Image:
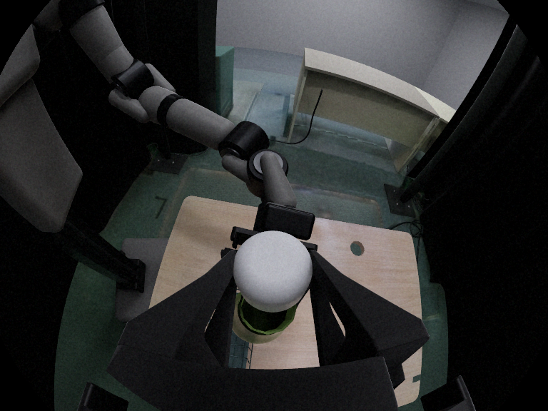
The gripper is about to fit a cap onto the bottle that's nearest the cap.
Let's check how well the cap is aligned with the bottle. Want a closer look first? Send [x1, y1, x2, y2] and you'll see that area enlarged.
[170, 170, 360, 360]
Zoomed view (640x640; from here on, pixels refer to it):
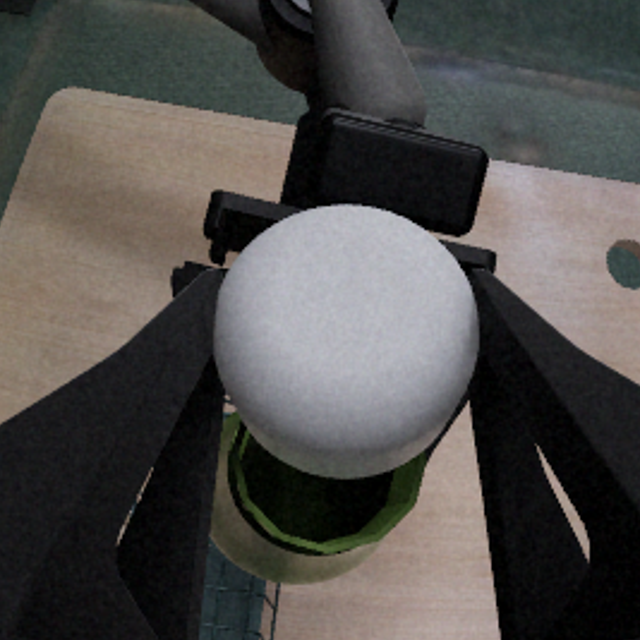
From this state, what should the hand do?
Swing the cap's rear end 6.6° right and 5.0° down in the image, pivoting on its leading end. Shift the cap 2 mm left and 17 mm down in the image. Then slide it straight on.
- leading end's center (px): x=345, y=364
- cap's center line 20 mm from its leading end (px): x=347, y=327
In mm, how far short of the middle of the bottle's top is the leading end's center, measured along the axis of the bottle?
Can't tell exactly from nearly end-on: probably 7 to 22 mm. A look from the side would settle it.
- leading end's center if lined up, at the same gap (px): x=336, y=453
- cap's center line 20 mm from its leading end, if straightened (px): x=361, y=337
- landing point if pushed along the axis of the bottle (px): x=339, y=374
